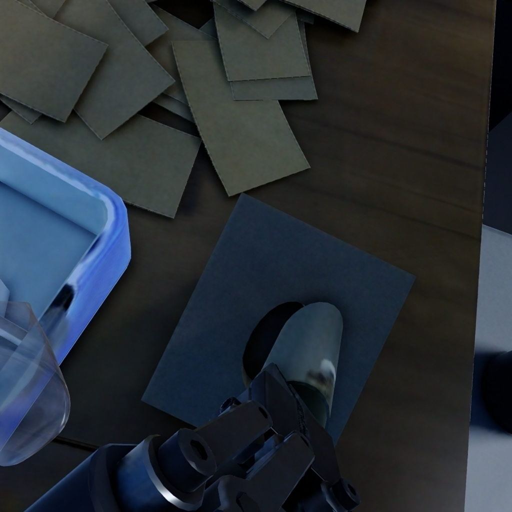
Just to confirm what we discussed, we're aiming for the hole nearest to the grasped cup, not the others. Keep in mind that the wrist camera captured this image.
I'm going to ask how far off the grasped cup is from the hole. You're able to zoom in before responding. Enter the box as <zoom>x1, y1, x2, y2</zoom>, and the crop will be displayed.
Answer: <zoom>150, 220, 410, 480</zoom>
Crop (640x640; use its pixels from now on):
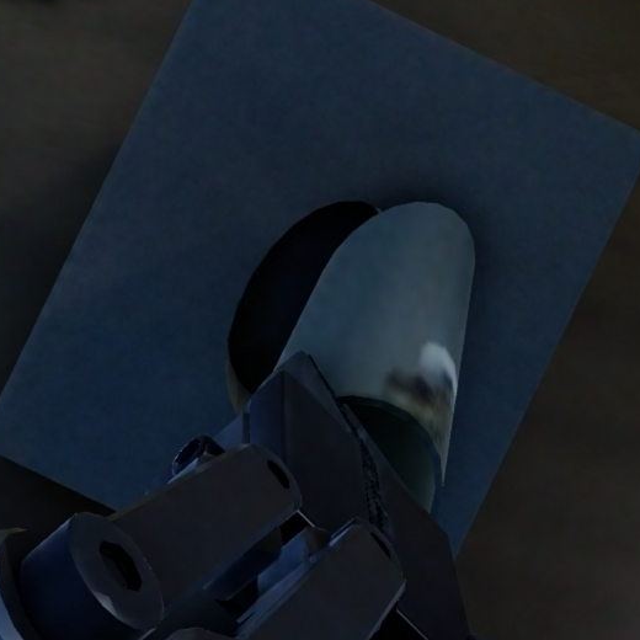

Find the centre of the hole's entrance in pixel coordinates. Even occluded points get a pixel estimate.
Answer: [315, 319]

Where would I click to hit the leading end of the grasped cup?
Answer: [392, 285]

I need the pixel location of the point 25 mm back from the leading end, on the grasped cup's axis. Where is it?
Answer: [360, 390]

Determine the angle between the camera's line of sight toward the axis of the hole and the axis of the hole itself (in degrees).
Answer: 9 degrees

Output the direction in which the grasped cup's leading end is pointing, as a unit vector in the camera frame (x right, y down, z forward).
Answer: [0.26, -0.48, 0.84]

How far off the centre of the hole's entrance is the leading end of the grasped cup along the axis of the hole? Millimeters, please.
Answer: Can't tell exactly from nearly end-on: about 0 to 22 mm. A look from the side would help.

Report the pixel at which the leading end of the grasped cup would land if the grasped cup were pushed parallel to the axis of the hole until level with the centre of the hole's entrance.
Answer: [385, 276]

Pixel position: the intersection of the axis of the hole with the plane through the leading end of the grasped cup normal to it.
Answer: [319, 330]

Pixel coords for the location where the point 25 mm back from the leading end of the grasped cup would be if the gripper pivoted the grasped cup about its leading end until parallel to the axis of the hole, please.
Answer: [411, 309]

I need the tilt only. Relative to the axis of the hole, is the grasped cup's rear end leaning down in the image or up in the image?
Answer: down

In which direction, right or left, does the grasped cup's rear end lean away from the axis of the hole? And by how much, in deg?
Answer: left, 16 degrees

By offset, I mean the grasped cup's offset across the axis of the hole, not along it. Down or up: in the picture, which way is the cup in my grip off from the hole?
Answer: up

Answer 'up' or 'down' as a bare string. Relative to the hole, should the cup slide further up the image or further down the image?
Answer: down
